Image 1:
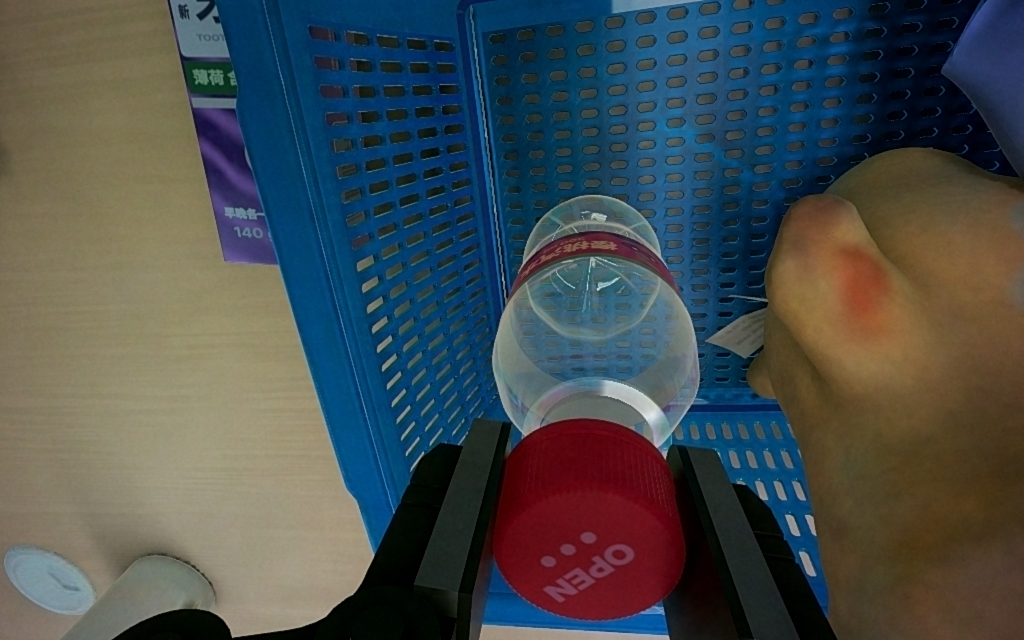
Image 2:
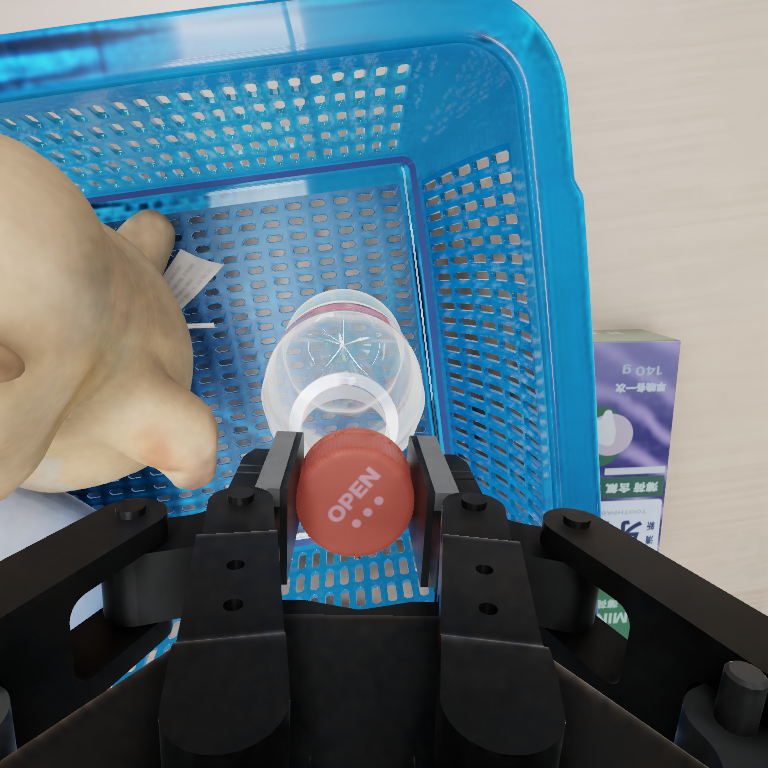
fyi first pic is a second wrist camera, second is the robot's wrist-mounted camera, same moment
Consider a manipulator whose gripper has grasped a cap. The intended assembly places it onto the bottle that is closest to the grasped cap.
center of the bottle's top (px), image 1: [595, 444]
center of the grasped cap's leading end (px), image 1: [585, 487]
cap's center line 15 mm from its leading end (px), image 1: [586, 561]
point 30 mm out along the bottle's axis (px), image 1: [598, 558]
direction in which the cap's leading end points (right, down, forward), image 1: [0.12, -0.42, 0.90]
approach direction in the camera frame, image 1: [0.13, -0.40, 0.91]
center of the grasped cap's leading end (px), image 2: [355, 480]
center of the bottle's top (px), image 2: [344, 426]
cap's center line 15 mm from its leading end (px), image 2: [355, 504]
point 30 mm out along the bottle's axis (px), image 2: [344, 464]
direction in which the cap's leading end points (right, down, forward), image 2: [-0.05, -0.21, 0.98]
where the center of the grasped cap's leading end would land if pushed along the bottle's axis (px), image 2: [353, 451]
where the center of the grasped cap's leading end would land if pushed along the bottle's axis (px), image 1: [585, 413]
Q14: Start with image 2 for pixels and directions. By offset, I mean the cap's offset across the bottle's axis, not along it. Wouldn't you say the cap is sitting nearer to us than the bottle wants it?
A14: No
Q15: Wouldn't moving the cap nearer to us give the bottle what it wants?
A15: Yes
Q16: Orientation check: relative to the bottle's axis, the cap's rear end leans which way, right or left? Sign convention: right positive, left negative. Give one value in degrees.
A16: -1
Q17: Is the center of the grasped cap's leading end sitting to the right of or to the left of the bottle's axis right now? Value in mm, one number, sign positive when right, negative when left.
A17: 2.6
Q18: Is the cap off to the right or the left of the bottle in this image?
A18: The right
